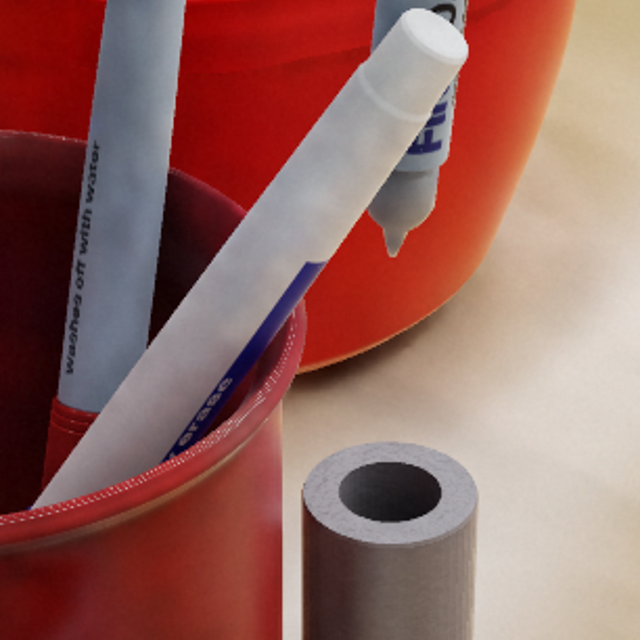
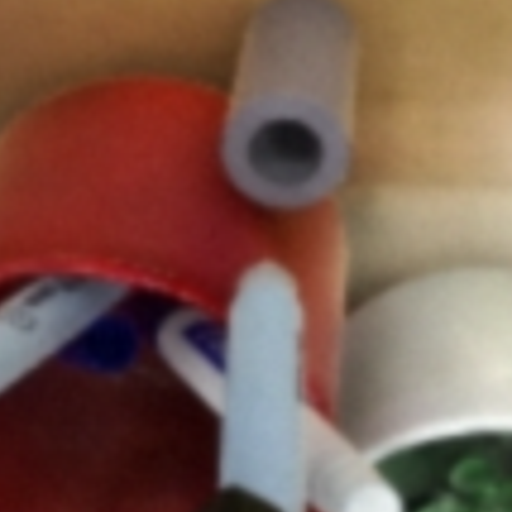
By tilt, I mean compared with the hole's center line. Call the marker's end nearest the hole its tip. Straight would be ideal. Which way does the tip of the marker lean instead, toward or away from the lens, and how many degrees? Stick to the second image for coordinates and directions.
Away from the lens, 3°

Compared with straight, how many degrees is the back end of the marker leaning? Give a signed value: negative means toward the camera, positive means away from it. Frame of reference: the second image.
-3°

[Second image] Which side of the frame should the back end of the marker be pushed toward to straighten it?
Left
